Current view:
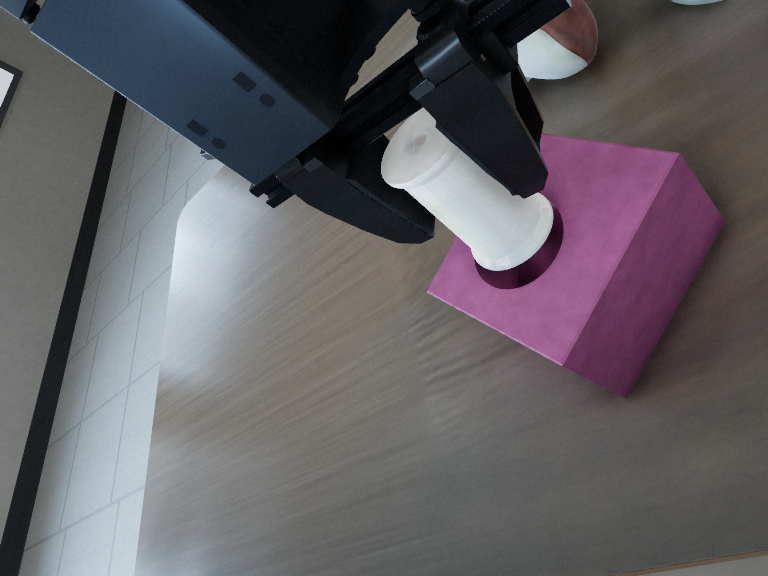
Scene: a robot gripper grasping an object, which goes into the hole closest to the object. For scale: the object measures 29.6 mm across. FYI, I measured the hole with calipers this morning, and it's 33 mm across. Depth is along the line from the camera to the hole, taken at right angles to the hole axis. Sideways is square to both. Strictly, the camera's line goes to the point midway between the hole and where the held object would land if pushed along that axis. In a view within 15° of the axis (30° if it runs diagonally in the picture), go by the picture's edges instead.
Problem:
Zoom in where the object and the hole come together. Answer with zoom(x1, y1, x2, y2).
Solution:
zoom(380, 130, 600, 350)
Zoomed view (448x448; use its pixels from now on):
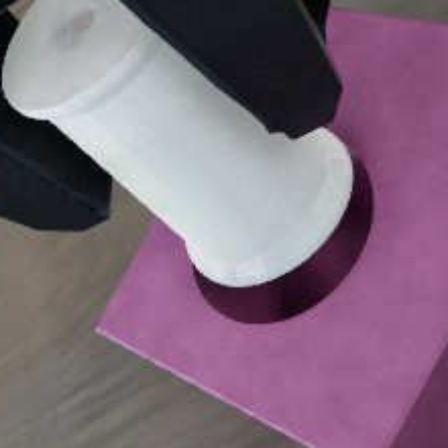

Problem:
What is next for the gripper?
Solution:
Tilt the object's rear end 6° toward the bottom of the picture and 6° to the near side, pivoting on its leading end. Move the object 1.8 mm toward the bottom of the picture and 2.1 mm to the near side. Then guide it straight in.

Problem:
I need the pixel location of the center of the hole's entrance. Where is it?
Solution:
[277, 227]

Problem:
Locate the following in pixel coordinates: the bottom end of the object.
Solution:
[268, 206]

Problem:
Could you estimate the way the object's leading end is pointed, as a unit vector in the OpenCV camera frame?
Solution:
[0.67, 0.47, 0.58]

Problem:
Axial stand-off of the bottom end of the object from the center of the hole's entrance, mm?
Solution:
2.5 mm

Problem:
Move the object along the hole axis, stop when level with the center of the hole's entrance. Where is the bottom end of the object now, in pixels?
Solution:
[276, 212]

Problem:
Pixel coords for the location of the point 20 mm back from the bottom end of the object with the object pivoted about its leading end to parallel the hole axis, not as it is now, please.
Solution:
[196, 153]

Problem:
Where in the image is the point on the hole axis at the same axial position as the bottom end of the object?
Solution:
[268, 221]
